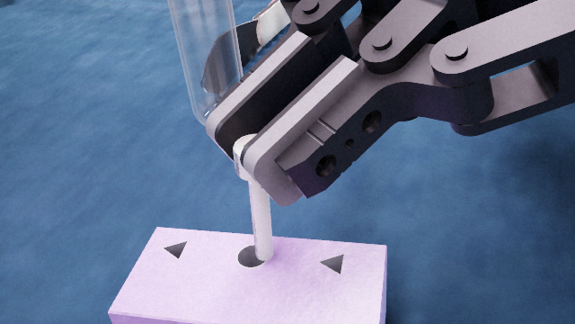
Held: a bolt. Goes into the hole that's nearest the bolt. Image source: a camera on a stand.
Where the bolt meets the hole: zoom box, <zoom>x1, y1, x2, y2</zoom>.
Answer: <zoom>210, 180, 320, 290</zoom>
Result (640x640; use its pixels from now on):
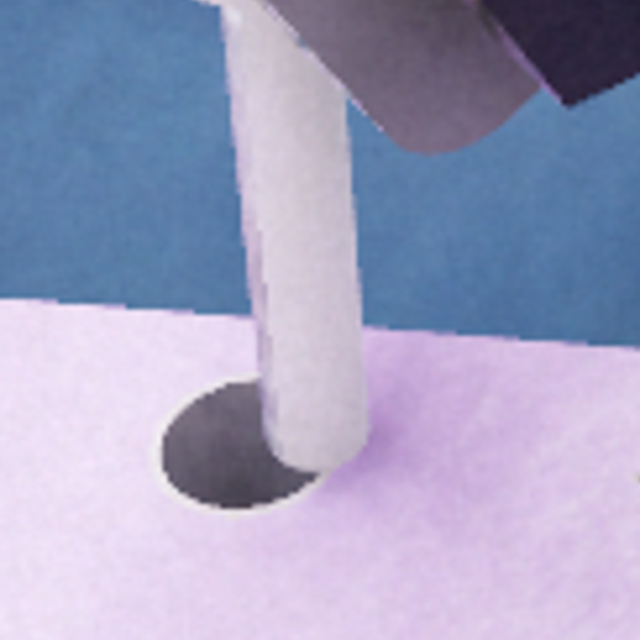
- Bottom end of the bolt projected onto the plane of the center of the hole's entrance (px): [319, 447]
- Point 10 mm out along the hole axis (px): [222, 307]
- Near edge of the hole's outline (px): [258, 507]

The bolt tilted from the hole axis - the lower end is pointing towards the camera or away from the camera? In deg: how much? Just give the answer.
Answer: Away, 2 degrees

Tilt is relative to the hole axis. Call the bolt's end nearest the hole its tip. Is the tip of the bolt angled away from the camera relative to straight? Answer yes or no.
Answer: yes

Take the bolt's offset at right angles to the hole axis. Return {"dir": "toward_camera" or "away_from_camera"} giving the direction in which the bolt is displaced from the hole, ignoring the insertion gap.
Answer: {"dir": "toward_camera"}

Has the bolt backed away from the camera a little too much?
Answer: No
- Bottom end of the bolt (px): [317, 435]
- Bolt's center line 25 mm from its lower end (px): [286, 80]
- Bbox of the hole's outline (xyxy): [159, 378, 336, 510]

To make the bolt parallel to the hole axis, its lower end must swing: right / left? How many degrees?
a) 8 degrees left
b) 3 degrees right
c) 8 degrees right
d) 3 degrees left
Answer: b

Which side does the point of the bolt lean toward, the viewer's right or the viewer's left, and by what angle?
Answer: The viewer's left, 3°
